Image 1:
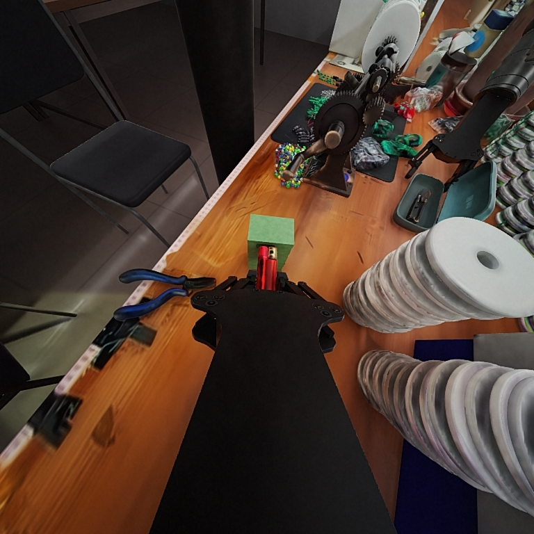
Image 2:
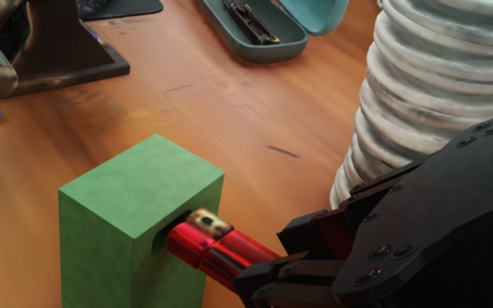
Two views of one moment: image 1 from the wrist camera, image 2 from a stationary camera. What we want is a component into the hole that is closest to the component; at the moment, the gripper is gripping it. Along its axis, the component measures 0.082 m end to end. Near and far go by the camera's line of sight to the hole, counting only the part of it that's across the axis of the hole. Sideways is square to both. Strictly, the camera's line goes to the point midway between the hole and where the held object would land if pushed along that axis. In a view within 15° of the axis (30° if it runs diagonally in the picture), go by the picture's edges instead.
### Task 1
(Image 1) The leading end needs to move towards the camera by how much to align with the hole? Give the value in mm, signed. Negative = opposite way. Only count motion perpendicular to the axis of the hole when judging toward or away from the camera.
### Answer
-1.8
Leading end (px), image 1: (268, 247)
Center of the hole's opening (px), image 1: (265, 246)
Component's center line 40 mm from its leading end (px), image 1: (265, 281)
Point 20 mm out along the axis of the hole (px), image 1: (264, 262)
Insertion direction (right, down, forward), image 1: [0.05, -0.91, 0.40]
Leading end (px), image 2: (182, 226)
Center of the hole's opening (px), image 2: (172, 231)
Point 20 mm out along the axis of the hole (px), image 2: (215, 259)
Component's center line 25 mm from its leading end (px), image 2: (238, 260)
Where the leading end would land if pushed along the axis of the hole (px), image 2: (178, 223)
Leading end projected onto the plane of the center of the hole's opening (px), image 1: (268, 246)
